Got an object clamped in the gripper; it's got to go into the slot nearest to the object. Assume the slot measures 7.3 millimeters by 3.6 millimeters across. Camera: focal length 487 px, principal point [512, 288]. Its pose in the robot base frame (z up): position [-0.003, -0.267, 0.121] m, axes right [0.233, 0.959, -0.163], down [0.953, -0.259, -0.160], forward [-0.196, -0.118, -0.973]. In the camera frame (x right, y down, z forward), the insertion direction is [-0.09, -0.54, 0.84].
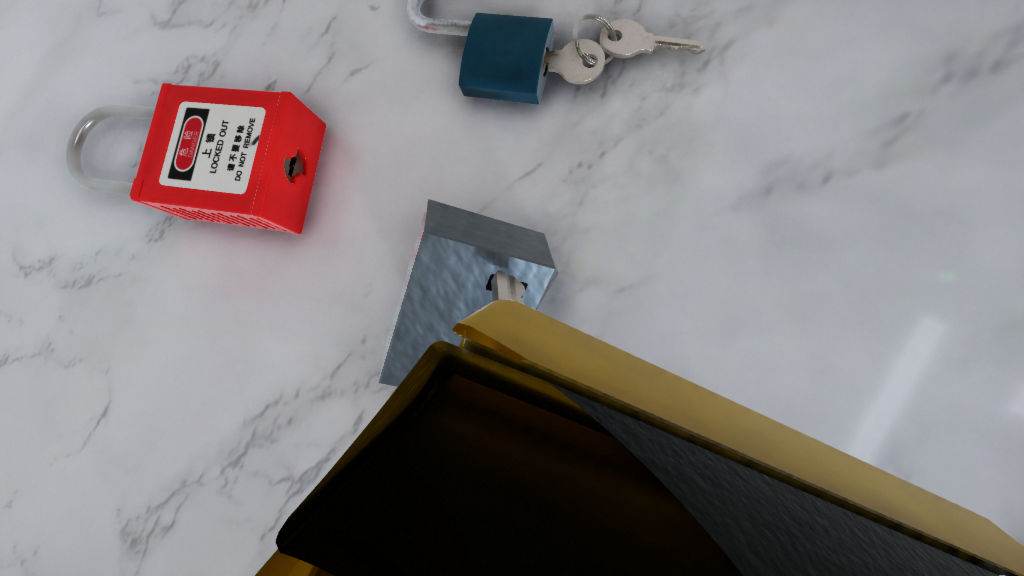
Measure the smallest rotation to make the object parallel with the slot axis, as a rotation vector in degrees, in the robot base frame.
[0, 0, 0]
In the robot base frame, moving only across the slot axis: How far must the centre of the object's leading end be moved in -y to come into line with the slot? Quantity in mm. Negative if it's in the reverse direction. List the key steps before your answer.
Move right ≈ 0.0 mm, along [0.09, 0.98, -0.15]
Move away from the camera ≈ 3.6 mm, along [0.71, -0.17, -0.68]
y: 0.0 × 0.98 + 3.6 × -0.17 = -0.6 mm
Final answer: 0.6
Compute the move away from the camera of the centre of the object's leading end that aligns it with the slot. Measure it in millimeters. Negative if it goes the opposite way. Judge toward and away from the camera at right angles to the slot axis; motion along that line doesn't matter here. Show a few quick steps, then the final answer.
Leading end at [505, 275], slot at [506, 286]
Gap along the axis ≈ 2.0 mm
Pushed straight in, it lands at [504, 269]
Its miss has a component of 16.9 px toward the camera
Scale that way ≈ 4.67 px/mm
Offset = 16.9 / 4.67 = 3.6 mm
Final answer: 3.6
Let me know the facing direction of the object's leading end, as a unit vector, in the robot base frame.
[-0.70, -0.03, -0.71]
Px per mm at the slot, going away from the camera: 4.6
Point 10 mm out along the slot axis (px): [511, 318]
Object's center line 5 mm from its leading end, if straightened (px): [507, 290]
